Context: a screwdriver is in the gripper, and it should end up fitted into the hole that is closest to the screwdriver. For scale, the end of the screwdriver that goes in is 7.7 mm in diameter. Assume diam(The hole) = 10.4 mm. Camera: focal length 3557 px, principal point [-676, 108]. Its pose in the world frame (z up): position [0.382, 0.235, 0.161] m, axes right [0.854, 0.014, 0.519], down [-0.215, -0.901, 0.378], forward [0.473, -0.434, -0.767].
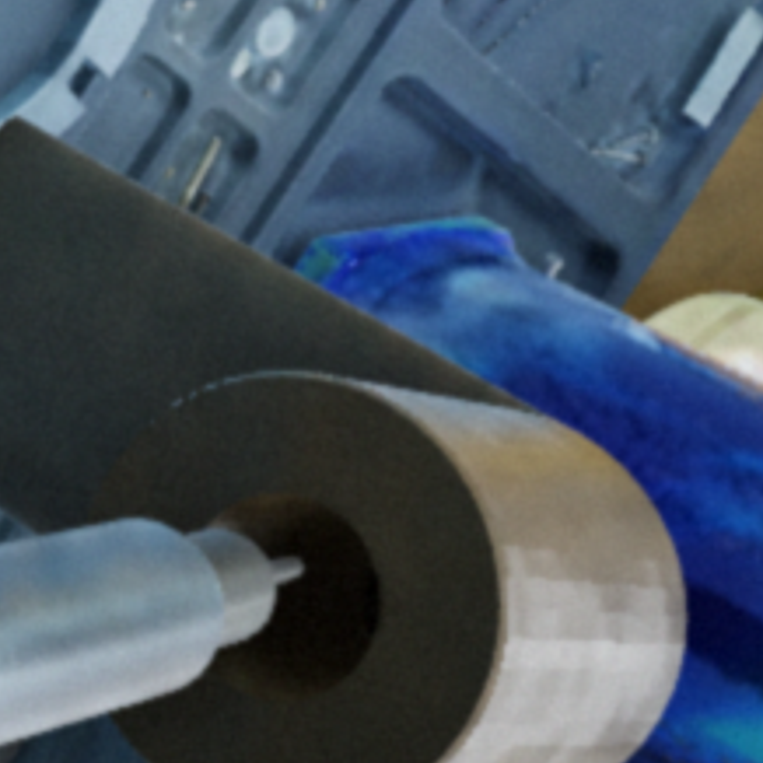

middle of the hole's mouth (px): [279, 596]
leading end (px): [294, 567]
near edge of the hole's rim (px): [379, 603]
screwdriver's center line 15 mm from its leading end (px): [171, 598]
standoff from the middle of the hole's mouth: 7.2 mm
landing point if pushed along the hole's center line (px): [351, 571]

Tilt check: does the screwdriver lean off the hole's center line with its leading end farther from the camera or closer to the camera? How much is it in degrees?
2° farther

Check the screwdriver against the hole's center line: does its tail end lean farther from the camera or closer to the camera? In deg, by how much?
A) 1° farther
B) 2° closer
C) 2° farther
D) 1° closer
B

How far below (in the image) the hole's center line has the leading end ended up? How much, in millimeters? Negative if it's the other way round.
-1.5

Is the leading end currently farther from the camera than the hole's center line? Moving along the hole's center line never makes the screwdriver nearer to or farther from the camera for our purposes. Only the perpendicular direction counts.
no

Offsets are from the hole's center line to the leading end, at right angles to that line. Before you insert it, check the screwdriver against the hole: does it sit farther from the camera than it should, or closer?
Closer

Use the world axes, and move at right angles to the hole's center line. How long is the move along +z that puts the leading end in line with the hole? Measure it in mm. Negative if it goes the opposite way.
-2.6

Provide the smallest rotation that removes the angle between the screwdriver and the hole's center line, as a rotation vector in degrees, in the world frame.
[-3, -3, -5]

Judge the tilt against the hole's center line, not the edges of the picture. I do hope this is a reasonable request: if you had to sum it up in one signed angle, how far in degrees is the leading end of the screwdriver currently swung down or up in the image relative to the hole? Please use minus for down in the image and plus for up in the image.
+7°

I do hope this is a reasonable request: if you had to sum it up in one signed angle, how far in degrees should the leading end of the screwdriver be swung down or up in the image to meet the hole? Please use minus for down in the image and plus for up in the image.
-7°

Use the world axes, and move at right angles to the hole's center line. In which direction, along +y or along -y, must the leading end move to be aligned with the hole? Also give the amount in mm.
2.3 mm -y

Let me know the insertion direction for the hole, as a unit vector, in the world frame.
[0.86, -0.45, -0.24]
